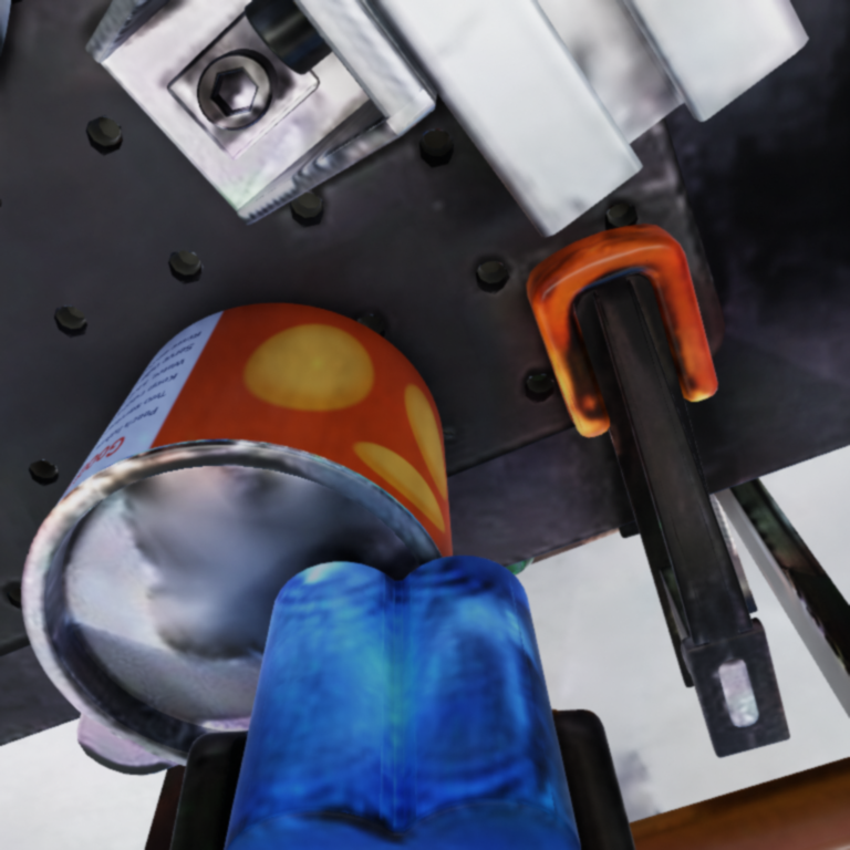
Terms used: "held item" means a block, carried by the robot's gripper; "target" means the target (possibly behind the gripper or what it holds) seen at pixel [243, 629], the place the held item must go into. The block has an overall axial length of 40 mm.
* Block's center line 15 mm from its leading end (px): (405, 736)
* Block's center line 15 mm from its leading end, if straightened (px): (405, 738)
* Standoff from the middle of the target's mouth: 3.0 mm
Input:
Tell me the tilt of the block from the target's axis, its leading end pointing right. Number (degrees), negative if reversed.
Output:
0
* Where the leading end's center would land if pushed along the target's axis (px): (404, 642)
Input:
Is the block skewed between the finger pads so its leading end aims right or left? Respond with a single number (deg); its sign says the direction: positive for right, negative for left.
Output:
1
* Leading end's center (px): (404, 656)
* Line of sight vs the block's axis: 43 degrees
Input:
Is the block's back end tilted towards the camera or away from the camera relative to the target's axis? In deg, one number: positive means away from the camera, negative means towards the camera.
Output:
-1
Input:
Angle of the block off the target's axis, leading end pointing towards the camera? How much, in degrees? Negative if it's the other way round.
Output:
-1
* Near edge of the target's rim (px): (250, 467)
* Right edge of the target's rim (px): (433, 644)
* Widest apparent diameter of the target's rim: 391 px
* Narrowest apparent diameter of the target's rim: 289 px
